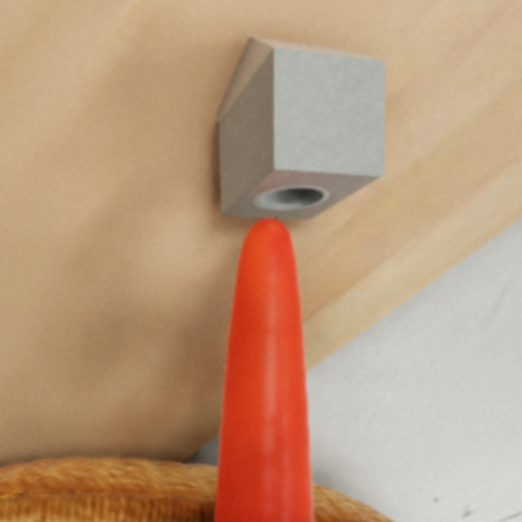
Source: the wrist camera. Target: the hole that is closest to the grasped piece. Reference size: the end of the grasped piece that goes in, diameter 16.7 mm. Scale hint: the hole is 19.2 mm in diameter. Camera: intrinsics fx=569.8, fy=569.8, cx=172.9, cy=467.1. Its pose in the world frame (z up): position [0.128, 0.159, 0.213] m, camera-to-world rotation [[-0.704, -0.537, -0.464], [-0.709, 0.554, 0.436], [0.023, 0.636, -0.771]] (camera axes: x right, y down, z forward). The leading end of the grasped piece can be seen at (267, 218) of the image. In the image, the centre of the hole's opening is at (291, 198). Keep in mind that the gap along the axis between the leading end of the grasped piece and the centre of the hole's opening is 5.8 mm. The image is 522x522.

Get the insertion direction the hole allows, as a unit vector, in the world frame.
[0.62, -0.59, -0.52]
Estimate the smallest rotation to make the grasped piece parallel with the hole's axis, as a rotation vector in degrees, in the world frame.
[4, 6, -1]
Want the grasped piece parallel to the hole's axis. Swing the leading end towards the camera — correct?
no
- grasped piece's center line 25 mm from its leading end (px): (268, 303)
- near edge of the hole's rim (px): (291, 188)
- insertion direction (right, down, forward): [-0.03, -0.99, -0.14]
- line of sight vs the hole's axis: 73°
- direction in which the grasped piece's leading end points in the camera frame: [-0.05, -0.96, -0.26]
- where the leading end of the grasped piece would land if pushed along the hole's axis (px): (267, 198)
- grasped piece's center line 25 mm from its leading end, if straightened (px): (268, 302)
